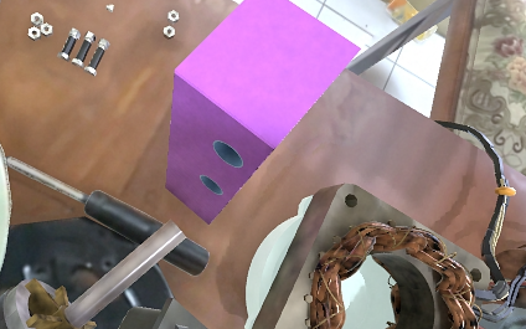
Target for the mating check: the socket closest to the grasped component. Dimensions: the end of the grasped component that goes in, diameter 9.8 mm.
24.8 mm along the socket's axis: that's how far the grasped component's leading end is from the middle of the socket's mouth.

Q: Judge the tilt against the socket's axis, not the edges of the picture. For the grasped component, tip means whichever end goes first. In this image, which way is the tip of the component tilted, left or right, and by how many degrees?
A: Right, 8 degrees
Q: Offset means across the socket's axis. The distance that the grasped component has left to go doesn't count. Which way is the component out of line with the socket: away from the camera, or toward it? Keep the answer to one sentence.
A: It is out of line toward the camera.
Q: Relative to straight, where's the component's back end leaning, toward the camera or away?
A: It's leaning away from the camera.
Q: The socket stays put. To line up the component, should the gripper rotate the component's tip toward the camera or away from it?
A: Rotate the tip 8° away from the camera.
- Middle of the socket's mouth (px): (211, 185)
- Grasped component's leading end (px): (178, 228)
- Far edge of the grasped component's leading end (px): (178, 228)
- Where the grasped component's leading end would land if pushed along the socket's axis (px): (216, 185)
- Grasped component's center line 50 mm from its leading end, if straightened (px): (94, 323)
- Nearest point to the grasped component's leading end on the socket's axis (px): (174, 226)
